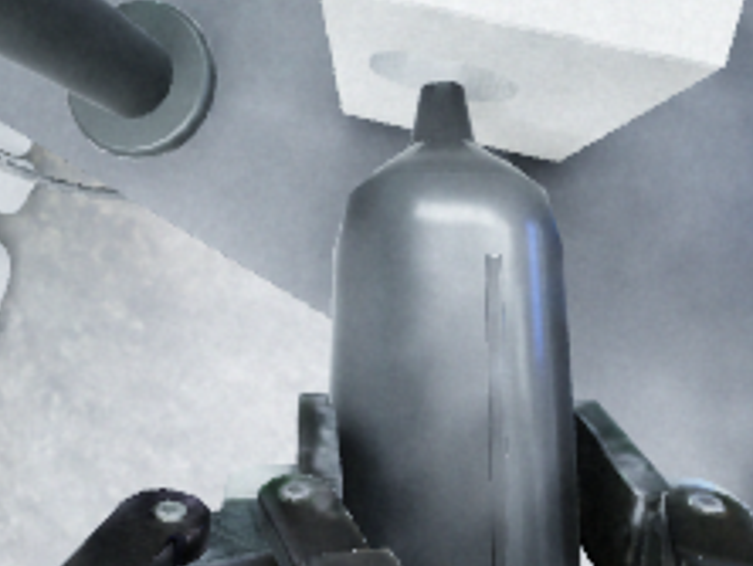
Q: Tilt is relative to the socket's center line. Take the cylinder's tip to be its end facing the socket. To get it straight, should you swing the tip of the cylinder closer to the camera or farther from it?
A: closer

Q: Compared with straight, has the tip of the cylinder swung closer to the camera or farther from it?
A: farther

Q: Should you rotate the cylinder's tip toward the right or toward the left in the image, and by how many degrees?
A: Toward the right, 14°
